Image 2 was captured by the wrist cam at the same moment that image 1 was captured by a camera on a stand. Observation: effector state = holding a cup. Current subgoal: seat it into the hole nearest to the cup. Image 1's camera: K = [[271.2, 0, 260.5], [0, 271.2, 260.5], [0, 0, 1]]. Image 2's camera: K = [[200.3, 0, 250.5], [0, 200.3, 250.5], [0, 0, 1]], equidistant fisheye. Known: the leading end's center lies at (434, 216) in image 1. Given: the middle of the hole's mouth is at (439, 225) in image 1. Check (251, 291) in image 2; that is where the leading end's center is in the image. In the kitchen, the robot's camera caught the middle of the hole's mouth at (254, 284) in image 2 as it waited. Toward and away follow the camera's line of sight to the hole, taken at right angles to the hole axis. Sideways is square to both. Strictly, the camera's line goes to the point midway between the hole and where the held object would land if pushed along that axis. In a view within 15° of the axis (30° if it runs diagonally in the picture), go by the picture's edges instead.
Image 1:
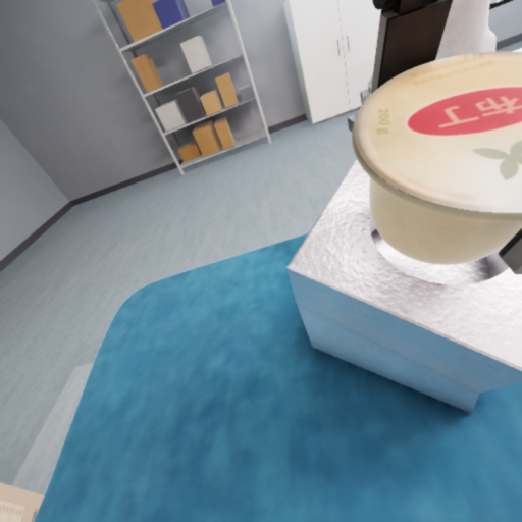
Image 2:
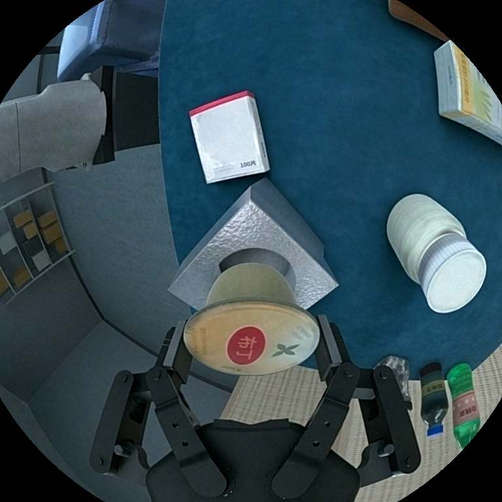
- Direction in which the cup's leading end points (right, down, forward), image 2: [-0.01, -0.50, 0.87]
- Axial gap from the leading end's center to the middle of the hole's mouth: 4.8 mm
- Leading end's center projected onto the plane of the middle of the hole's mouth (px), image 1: (431, 222)
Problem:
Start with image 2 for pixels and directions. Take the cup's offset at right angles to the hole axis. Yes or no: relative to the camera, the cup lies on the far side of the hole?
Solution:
Yes
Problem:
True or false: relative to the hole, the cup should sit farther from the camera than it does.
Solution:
False
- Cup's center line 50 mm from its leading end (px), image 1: (481, 117)
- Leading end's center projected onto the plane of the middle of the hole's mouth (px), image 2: (251, 287)
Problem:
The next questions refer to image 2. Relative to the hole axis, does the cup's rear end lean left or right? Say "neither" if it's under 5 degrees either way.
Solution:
neither
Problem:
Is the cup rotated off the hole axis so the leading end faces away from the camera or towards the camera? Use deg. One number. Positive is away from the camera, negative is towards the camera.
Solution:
-2
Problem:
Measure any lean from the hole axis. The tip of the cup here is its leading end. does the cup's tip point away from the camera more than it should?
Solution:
no
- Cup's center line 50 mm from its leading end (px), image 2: (251, 349)
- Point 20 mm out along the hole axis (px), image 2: (254, 303)
